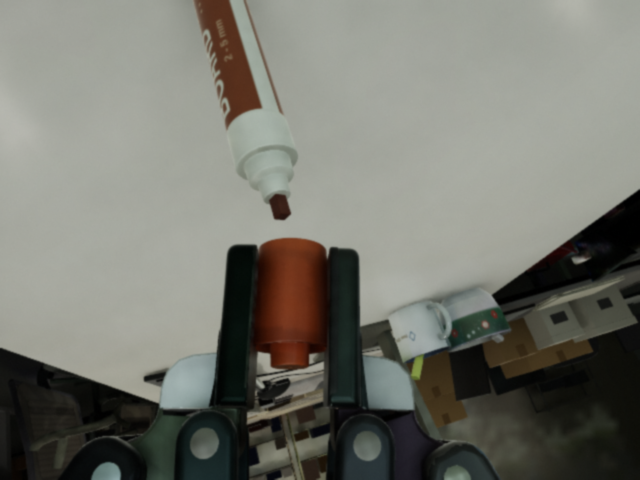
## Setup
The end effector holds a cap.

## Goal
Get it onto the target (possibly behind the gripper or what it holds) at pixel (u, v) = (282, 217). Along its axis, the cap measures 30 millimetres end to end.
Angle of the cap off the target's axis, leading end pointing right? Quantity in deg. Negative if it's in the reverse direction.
+16
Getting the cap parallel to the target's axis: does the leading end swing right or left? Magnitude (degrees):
left, 16 degrees
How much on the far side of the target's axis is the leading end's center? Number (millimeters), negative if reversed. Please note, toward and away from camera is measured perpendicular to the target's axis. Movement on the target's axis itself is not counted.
+3.7
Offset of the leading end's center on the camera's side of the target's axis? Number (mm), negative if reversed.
-3.7
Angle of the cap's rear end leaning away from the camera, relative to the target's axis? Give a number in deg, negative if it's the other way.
-1
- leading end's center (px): [292, 250]
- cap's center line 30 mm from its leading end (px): [289, 366]
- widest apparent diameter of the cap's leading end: 69 px
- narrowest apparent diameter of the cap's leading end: 25 px
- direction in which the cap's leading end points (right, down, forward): [0.00, -0.92, 0.39]
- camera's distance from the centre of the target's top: 12.2 cm
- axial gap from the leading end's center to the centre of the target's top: 8.5 mm
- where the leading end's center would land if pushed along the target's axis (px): [284, 222]
